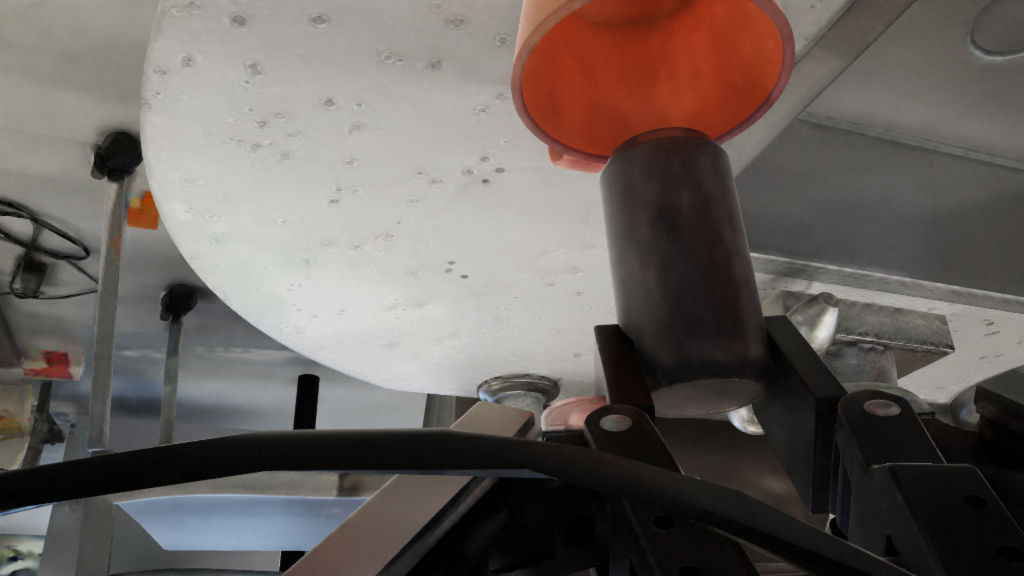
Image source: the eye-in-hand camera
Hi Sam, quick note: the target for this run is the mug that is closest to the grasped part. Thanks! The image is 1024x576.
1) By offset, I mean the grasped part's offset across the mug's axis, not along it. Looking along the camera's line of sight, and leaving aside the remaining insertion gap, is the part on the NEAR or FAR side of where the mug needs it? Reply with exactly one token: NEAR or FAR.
FAR
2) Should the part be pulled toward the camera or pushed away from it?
pulled
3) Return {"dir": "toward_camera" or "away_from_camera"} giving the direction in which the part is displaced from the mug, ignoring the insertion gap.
{"dir": "away_from_camera"}
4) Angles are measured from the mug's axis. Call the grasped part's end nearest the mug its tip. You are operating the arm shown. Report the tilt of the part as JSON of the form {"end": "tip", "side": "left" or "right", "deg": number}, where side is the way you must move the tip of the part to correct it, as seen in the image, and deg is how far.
{"end": "tip", "side": "right", "deg": 2}
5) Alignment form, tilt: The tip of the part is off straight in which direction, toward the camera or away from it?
The tip is off straight by 2° toward the camera.
